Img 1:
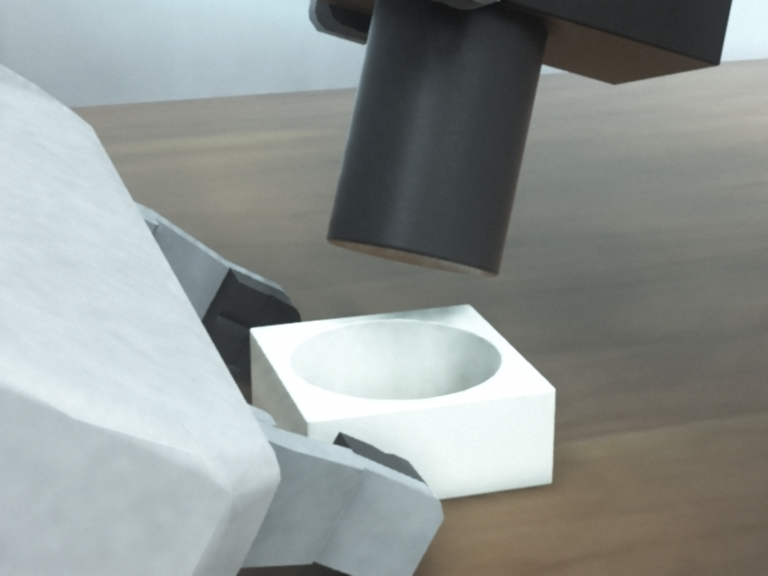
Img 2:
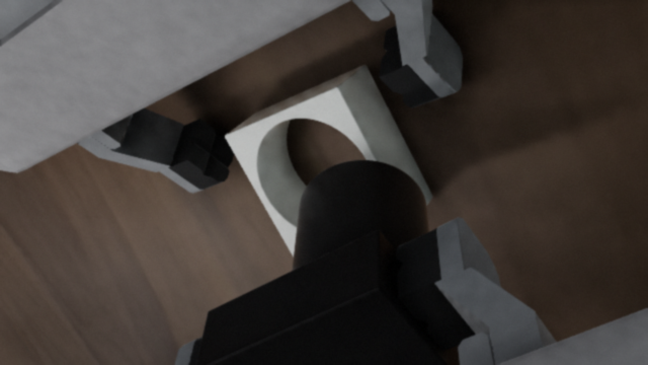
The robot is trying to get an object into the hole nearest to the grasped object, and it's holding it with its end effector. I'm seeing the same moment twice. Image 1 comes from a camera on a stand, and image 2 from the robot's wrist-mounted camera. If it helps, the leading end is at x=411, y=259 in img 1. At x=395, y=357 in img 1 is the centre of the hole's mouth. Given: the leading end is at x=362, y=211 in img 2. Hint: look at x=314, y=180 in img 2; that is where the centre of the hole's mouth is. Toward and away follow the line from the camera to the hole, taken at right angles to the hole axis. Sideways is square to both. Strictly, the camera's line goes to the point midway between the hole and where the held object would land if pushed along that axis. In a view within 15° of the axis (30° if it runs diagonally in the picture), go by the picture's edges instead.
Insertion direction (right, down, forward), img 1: [0.00, 0.94, 0.34]
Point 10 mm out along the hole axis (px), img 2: x=298, y=195
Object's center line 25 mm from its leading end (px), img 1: x=436, y=139
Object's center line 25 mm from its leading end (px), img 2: x=362, y=272
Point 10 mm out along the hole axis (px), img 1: x=395, y=308
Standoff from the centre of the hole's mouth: 12.6 mm

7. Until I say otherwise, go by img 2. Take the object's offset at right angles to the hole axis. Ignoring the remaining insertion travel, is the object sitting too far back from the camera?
No.

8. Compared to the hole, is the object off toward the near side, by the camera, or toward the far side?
Toward the near side, 14.5 mm.
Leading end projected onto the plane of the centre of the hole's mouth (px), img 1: x=411, y=317

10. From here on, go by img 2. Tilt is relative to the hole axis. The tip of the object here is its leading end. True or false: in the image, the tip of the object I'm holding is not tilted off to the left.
False

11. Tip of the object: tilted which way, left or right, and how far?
23.2° to the left
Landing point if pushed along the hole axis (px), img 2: x=380, y=190

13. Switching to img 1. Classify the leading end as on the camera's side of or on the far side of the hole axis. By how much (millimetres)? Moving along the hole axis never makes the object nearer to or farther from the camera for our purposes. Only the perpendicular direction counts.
21.9 mm to the far side
